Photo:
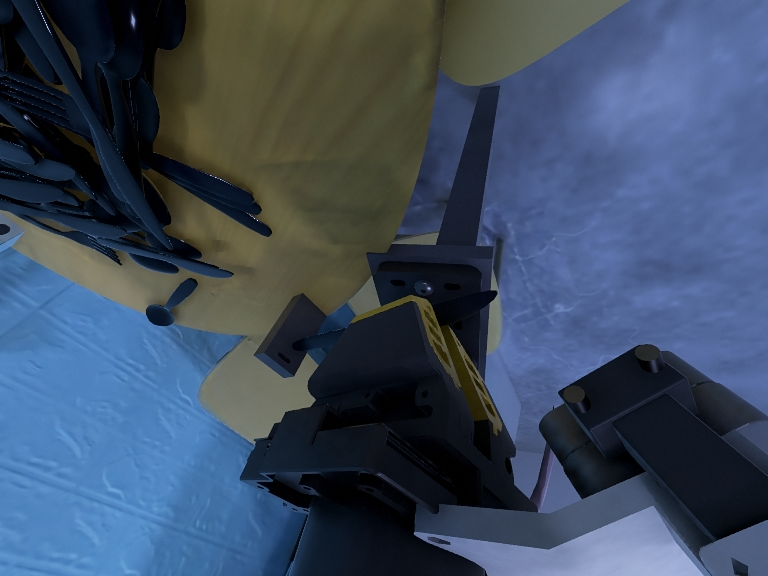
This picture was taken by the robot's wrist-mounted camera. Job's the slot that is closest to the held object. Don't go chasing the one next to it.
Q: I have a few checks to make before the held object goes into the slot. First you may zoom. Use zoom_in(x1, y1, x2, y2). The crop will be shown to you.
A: zoom_in(250, 300, 350, 400)
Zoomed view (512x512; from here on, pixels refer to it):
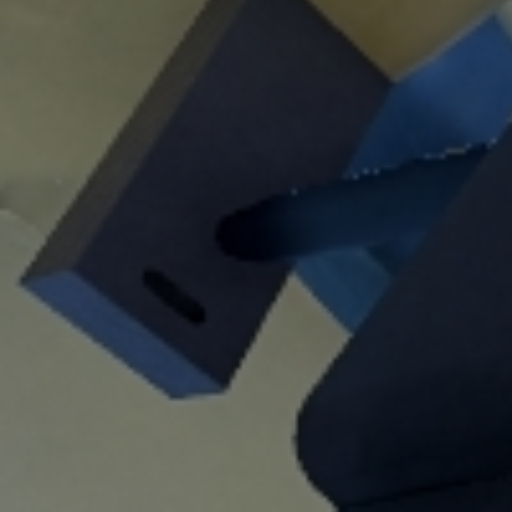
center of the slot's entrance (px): (174, 296)
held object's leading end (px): (226, 245)
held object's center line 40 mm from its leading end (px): (401, 204)
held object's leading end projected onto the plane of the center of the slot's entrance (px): (217, 247)
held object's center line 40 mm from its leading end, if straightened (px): (400, 205)
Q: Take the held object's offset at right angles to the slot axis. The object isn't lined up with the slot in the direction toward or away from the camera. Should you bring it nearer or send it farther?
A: Nearer
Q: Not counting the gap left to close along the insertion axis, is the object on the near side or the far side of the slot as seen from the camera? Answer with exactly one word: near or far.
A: far
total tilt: 0°
